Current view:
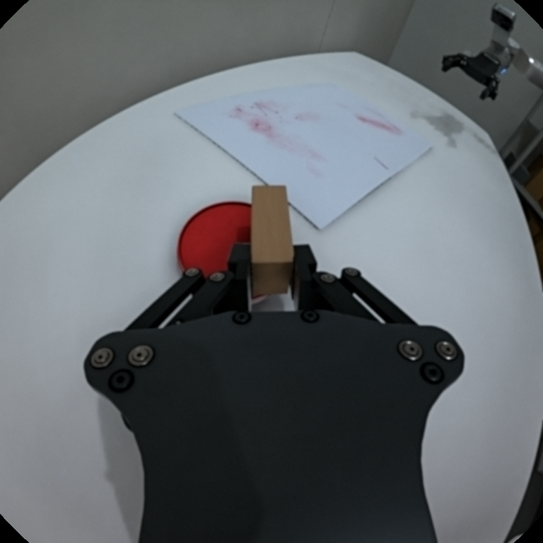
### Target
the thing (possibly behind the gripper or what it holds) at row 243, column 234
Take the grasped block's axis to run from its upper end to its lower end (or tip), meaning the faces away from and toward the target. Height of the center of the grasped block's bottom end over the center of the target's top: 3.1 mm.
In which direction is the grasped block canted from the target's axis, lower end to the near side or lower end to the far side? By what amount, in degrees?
0.6° to the near side

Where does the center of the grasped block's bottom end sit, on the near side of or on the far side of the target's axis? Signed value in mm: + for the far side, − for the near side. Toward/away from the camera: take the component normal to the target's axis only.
-6

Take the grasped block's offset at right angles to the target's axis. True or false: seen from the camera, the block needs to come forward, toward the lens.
False

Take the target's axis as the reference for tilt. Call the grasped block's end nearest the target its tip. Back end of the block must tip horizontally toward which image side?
Right

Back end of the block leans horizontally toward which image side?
Left

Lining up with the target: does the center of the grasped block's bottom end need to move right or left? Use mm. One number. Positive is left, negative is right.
19

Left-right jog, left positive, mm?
19 mm

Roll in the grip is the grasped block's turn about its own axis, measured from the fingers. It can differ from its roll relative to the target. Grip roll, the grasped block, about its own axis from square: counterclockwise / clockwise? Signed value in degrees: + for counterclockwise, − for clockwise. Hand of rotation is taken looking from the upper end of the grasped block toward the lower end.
1.5

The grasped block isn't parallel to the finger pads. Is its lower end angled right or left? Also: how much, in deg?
0.0°
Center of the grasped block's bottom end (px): [269, 255]
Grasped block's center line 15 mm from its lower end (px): [269, 238]
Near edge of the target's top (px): [222, 296]
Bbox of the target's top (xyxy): [177, 201, 291, 296]
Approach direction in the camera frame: [-0.17, 0.47, 0.87]
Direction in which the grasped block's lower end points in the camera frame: [-0.03, 0.50, 0.87]
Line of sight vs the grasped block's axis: 33.5°
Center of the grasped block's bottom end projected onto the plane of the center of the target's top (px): [268, 258]
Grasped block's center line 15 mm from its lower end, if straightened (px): [274, 239]
